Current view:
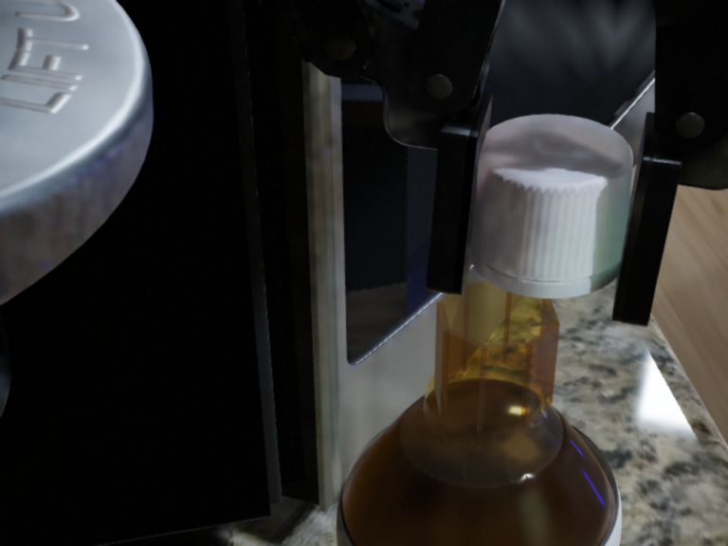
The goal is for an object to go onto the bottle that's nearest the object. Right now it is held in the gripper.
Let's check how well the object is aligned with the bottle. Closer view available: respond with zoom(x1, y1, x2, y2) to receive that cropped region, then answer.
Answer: zoom(390, 70, 720, 400)
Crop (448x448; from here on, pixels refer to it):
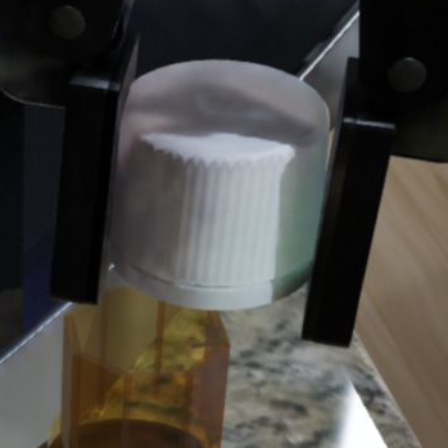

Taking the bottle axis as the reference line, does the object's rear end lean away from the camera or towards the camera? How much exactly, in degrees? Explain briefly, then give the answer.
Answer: If it were straight, the object would be seen about 57° from end-on
It's seen about 58° from end-on
Its rear end leans 58 - 57 = 1° away from the camera, so its bottom points towards the camera
So: Away, 1°

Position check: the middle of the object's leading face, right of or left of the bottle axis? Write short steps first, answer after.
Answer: Bottom at (212, 253), bottle at (146, 329)
Gap along the axis ≈ 14.5 mm
Pushed straight on, it lands at (205, 333)
Its miss has a component of 59.8 px right
Scale that way ≈ 6.6 px/mm
Offset = 59.8 / 6.6 = 9.1 mm
So: Right
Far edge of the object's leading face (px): (214, 201)
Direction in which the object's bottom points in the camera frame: [0.03, 0.84, 0.54]
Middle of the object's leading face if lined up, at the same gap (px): (150, 249)
